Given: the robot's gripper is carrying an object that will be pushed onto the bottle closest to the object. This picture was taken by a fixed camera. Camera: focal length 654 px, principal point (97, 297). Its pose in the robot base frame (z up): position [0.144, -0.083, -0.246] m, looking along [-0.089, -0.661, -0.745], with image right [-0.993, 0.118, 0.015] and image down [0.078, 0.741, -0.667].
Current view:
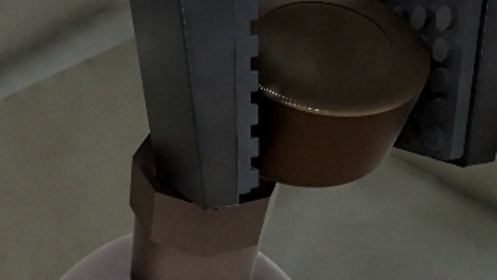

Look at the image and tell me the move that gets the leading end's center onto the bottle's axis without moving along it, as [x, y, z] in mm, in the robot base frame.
[14.0, 2.8, 0.0]
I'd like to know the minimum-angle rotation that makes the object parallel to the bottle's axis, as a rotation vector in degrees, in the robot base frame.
[8, -1, 0]
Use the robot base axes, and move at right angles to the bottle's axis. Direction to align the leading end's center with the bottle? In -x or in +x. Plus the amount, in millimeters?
14.0 mm +x
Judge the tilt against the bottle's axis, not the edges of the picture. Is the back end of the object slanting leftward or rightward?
It slants rightward.
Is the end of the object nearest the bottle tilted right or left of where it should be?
left
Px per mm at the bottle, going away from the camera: 3.8
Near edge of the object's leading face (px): (283, 187)
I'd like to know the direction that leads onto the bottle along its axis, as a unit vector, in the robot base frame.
[0.00, 0.00, -1.00]
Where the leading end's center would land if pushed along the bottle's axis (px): (289, 143)
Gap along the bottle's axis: 4.1 mm
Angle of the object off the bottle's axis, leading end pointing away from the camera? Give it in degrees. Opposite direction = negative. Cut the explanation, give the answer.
+8
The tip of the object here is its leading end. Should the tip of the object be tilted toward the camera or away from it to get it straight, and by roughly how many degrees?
Toward the camera, 8°
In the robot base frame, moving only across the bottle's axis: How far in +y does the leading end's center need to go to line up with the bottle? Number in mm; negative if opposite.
+2.8
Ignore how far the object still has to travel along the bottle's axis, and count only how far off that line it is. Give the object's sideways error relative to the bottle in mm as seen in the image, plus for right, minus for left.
+11.8 mm
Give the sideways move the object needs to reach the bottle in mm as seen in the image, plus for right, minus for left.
-11.8 mm
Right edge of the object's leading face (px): (391, 141)
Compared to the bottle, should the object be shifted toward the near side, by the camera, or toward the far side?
Toward the near side, 8.1 mm.
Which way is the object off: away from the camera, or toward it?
away
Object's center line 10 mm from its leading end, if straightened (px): (312, 62)
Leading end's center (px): (296, 121)
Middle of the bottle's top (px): (209, 159)
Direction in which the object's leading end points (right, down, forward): [-0.02, 0.55, 0.83]
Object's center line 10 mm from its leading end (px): (315, 67)
